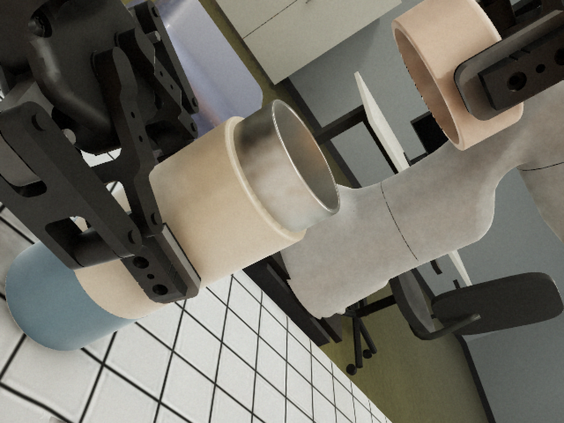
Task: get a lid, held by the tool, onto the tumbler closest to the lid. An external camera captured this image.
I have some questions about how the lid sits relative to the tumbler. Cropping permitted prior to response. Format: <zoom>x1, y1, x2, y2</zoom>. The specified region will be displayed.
<zoom>190, 0, 480, 290</zoom>
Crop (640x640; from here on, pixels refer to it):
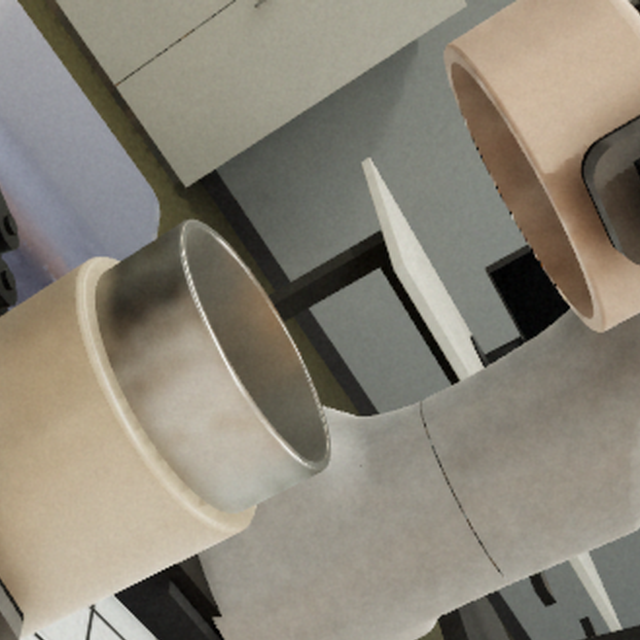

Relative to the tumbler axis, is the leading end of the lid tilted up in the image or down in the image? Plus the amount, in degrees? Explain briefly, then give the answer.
Leading end at [520, 193]
10 mm back along its center line: [567, 165]
If it were straight, that would be at [568, 166]
The difference has a component of 0.8 px up in the image
At about 5.14 px/mm, that's 0.8 / 5.14 = 0.2 mm
Its rear end leans asin(0.2 / 10) = 1° that way, so its leading end points down in the image
Final answer: down, 1 degree

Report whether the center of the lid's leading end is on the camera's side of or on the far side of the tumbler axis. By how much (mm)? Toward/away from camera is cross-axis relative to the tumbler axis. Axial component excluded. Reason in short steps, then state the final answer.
Leading end at [520, 193], tumbler at [261, 343]
Gap along the axis ≈ 55.8 mm
Pushed straight on, it lands at [279, 329]
Its miss has a component of 21.8 px away from the camera
Scale that way ≈ 1.1 px/mm
Offset = 21.8 / 1.1 = 19.8 mm
Final answer: far side, 19.8 mm

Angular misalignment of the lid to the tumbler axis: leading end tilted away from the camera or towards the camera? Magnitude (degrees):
towards, 5 degrees

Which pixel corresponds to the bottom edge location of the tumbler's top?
[330, 466]

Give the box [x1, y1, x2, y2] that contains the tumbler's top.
[181, 217, 332, 469]

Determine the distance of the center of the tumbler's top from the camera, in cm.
20.0 cm

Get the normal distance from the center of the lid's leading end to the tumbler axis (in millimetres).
19.7 mm
